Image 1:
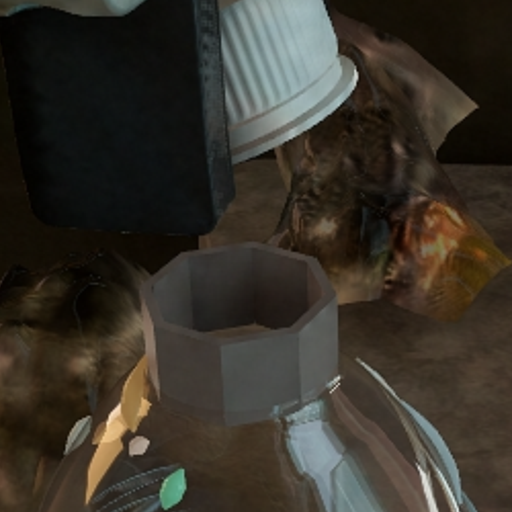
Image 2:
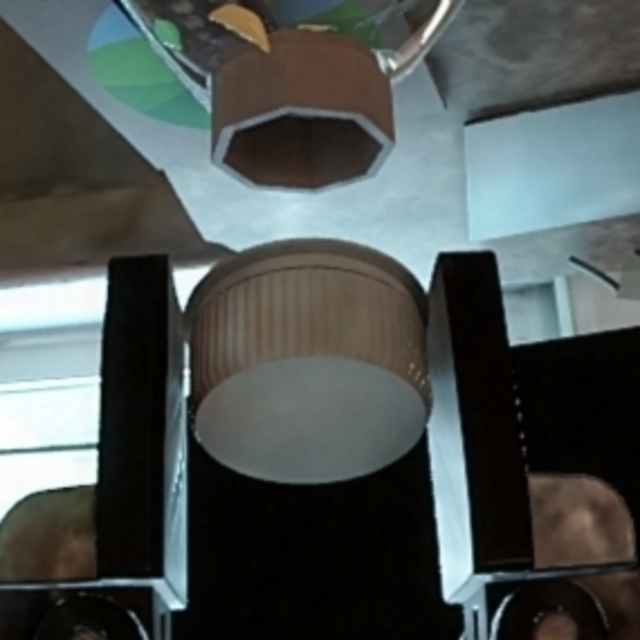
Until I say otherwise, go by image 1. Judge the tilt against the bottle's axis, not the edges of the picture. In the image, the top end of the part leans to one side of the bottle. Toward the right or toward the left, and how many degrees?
Toward the left, 18°
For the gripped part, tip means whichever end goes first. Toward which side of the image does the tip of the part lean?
Right
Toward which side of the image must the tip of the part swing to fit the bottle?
Left
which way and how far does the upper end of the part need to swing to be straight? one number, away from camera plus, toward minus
-7°
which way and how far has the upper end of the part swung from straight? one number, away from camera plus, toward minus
+7°
